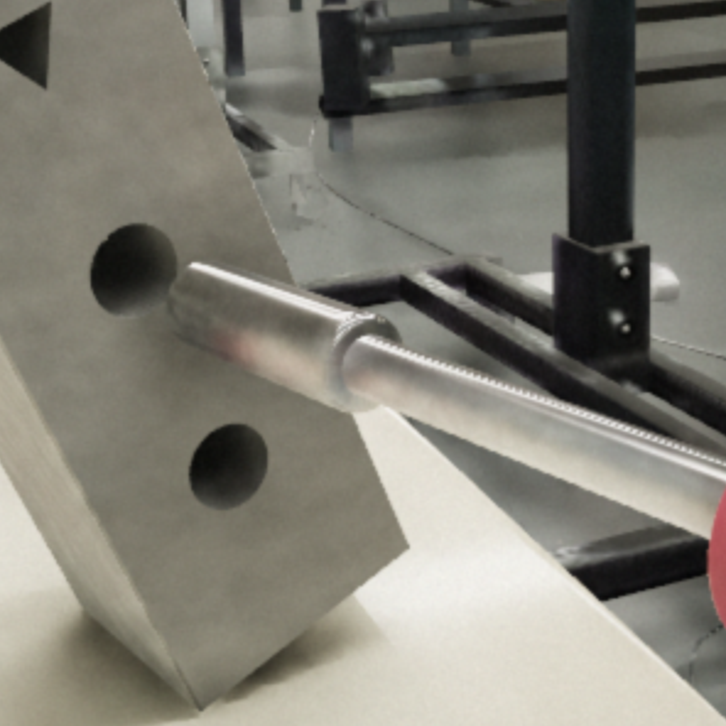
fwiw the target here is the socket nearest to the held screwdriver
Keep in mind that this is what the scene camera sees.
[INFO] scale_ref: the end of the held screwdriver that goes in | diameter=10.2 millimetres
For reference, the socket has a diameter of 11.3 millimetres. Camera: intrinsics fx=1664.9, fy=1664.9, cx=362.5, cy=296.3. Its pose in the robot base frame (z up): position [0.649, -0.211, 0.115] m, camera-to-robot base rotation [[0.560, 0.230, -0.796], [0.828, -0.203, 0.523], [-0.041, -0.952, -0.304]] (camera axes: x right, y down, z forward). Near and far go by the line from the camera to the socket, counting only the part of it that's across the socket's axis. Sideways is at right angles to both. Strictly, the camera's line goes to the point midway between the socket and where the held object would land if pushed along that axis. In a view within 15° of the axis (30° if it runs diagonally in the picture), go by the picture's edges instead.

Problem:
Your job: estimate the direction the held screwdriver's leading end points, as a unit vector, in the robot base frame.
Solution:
[-1.00, 0.00, -0.05]
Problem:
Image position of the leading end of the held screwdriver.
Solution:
[203, 303]
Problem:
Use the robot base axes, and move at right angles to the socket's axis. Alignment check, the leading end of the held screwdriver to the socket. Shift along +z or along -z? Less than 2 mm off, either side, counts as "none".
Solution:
+z
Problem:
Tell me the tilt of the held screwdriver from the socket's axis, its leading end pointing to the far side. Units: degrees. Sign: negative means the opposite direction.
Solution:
2
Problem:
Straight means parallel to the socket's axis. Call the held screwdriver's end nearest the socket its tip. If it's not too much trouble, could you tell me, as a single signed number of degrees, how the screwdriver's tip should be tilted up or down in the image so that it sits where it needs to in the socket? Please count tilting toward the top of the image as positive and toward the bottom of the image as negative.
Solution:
+2°
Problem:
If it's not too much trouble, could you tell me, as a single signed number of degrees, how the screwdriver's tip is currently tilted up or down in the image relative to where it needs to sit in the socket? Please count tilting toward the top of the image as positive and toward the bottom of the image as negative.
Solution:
-2°
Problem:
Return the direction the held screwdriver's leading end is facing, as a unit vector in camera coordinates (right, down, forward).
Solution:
[-0.55, -0.18, 0.81]
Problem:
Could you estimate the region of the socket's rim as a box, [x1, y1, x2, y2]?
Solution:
[89, 223, 177, 318]
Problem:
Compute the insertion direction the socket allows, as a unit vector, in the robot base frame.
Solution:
[-1.00, 0.00, 0.00]
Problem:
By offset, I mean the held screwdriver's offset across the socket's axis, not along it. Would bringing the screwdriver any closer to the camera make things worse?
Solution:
No
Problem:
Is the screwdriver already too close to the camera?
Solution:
No
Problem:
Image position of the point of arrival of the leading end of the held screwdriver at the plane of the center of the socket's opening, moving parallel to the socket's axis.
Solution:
[167, 286]
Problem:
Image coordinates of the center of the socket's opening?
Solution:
[134, 271]
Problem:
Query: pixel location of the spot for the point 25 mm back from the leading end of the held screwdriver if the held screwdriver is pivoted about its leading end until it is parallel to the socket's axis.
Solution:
[322, 360]
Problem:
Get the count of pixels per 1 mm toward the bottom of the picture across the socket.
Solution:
8.6
